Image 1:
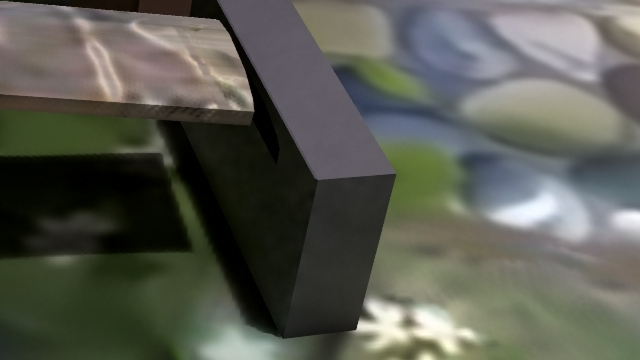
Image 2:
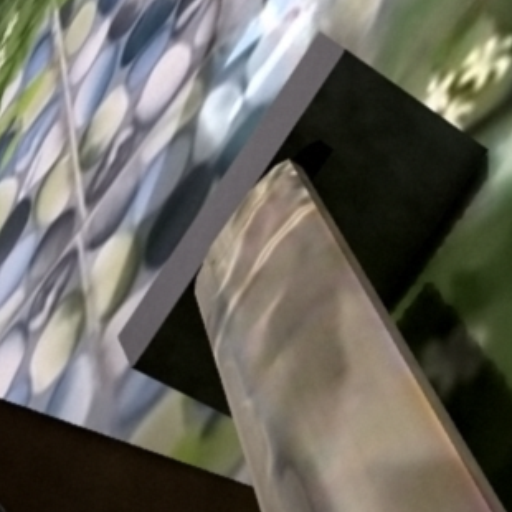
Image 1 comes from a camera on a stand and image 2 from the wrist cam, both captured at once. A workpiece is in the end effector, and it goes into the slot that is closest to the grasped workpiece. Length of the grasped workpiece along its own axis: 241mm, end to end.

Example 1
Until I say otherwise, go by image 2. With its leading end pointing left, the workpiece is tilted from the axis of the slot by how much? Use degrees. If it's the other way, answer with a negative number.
-6.9
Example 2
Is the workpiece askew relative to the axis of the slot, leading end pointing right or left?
Right
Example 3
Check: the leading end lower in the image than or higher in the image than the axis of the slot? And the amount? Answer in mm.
Lower, 2.2 mm
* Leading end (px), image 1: [233, 64]
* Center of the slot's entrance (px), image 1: [252, 99]
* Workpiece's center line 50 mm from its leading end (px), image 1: [58, 51]
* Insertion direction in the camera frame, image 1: [0.92, -0.07, 0.37]
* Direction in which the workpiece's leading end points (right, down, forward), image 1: [0.92, 0.04, 0.38]
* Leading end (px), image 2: [242, 226]
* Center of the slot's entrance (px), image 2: [272, 210]
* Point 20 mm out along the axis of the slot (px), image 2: [293, 234]
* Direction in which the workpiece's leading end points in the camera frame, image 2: [-0.21, -0.41, 0.89]
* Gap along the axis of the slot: 4.1 mm
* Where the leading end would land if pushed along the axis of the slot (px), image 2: [238, 222]
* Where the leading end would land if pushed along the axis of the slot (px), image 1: [247, 64]
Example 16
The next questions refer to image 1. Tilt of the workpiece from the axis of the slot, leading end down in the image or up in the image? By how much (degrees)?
Down, 6.9°
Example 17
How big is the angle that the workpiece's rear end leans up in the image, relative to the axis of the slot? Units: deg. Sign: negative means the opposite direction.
+6.9
